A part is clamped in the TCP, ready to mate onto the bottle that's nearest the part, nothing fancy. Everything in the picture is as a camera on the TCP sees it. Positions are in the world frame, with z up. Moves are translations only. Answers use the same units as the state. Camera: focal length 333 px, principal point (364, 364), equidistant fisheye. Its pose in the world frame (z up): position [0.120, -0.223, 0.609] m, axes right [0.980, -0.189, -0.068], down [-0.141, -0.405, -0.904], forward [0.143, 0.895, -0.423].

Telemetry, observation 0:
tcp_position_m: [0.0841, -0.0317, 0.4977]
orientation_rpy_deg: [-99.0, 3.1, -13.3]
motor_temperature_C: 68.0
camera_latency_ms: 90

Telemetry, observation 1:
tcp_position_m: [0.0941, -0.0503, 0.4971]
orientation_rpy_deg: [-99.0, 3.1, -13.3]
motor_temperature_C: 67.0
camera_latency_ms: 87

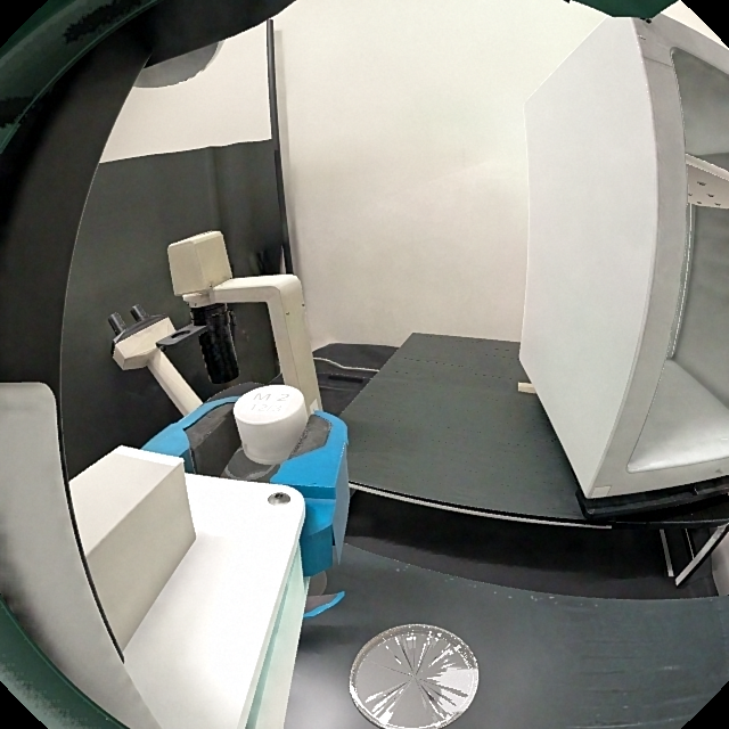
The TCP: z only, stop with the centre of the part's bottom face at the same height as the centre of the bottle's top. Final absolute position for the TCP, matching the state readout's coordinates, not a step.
[0.0941, -0.0503, 0.4815]
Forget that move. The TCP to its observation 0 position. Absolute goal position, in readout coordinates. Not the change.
[0.0841, -0.0317, 0.4977]
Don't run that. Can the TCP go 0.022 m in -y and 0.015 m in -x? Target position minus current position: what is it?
[-0.0150, -0.0220, 0.0000]
